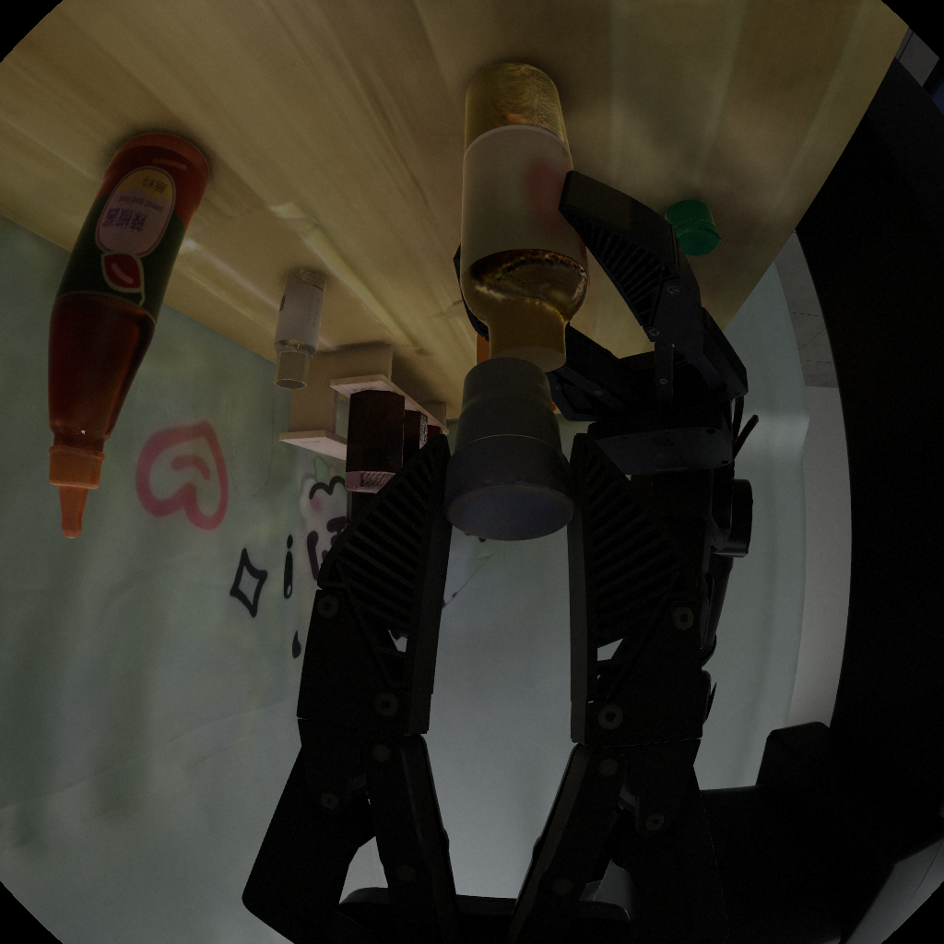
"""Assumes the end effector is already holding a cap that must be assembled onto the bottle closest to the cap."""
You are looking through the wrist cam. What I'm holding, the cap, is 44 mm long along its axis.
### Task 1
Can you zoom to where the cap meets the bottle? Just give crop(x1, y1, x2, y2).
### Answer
crop(340, 270, 620, 550)
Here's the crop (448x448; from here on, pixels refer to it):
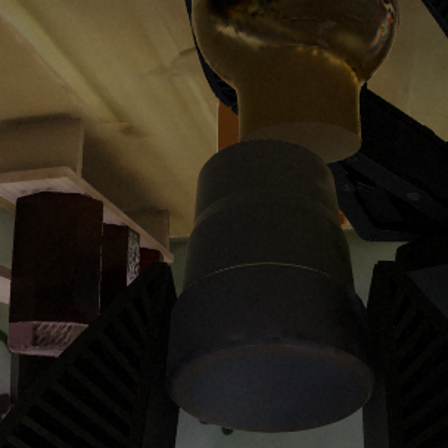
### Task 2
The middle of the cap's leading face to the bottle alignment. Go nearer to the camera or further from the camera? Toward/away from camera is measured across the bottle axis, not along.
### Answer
further
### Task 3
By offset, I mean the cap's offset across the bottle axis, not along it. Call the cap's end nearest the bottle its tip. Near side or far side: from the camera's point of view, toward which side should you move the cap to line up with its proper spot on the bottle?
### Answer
Far side
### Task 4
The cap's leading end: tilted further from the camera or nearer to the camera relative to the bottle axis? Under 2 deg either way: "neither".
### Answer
further
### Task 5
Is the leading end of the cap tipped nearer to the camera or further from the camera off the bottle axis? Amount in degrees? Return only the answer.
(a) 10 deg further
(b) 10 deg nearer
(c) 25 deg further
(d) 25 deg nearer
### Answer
c
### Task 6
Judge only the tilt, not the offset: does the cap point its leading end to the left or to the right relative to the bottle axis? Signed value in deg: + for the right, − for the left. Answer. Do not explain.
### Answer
-1
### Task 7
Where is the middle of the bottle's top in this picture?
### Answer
(300, 145)
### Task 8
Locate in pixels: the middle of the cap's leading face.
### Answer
(266, 187)
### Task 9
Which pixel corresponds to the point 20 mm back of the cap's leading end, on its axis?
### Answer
(267, 270)
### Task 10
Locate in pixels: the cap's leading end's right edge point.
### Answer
(335, 186)
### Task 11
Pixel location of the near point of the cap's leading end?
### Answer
(263, 136)
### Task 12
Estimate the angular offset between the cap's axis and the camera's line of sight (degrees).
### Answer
47
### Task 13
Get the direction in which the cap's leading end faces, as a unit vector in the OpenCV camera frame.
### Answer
[0.04, -0.85, 0.53]
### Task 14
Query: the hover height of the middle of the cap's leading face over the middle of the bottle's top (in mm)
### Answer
10.3
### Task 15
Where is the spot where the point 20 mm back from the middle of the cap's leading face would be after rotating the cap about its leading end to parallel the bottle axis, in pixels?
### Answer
(266, 289)
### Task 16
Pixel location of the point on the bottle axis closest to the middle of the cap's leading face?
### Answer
(301, 193)
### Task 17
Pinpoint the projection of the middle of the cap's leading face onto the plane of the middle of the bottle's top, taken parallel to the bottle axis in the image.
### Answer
(265, 138)
